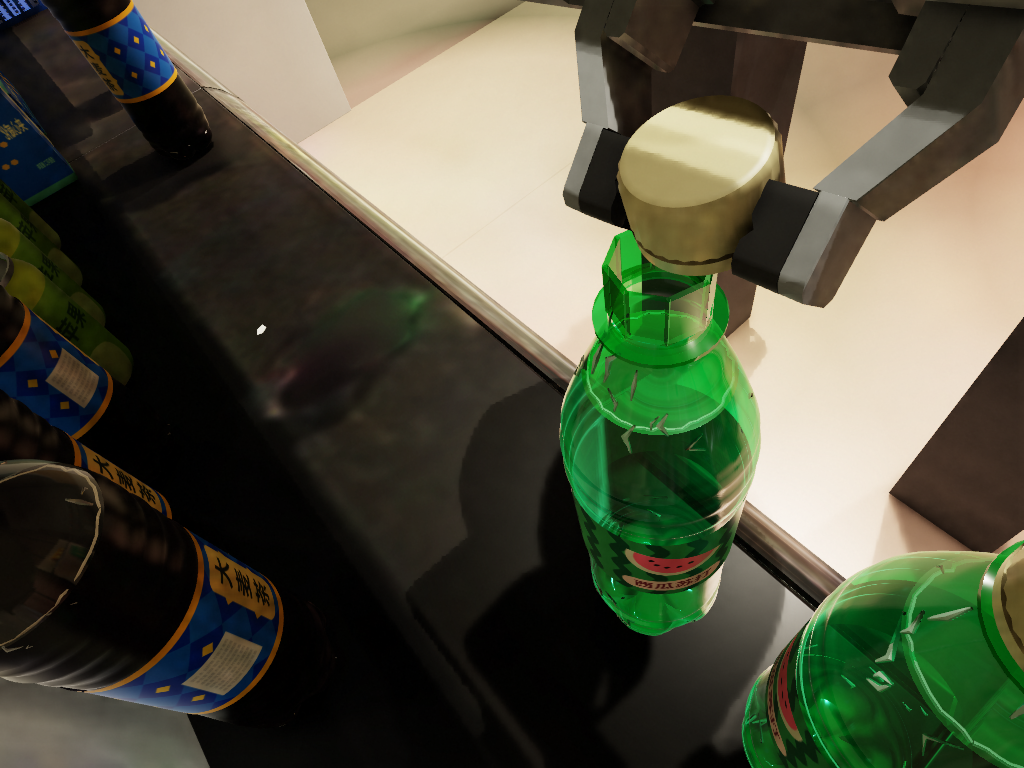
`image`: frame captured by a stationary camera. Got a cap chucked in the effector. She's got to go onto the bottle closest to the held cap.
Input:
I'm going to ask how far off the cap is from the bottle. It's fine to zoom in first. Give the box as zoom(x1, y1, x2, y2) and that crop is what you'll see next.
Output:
zoom(560, 50, 880, 370)
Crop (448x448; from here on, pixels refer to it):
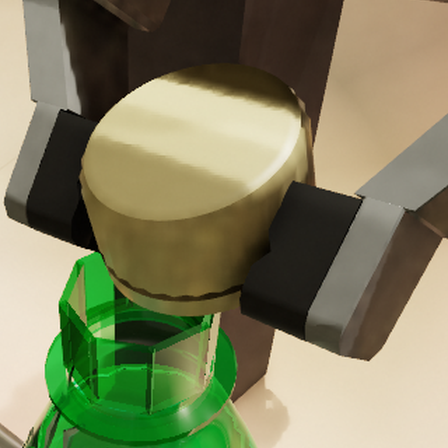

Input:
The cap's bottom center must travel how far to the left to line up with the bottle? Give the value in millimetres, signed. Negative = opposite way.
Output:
9.1

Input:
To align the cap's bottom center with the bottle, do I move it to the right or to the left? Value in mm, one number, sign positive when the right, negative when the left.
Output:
-9.1

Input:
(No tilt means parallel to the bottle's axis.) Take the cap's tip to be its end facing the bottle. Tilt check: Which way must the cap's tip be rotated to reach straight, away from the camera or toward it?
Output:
The tip must be rotated 6° toward the camera.

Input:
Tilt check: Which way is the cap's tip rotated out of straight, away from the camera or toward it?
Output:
The tip is rotated 6° away from the camera.

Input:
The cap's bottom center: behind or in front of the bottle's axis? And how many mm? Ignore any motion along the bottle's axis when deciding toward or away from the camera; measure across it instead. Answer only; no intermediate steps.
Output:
Behind, 4.9 mm

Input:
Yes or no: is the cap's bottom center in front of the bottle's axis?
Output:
No

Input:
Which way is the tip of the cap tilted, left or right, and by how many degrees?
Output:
Right, 11 degrees

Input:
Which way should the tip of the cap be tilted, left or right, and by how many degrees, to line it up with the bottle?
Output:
Left, 11 degrees
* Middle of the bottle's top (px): (141, 292)
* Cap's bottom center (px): (205, 233)
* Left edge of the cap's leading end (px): (104, 247)
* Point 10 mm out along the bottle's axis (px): (142, 243)
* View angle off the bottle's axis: 44°
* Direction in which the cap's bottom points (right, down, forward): [0.38, 0.46, 0.80]
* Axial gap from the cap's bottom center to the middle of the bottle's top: 7.4 mm
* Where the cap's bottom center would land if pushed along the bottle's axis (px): (202, 269)
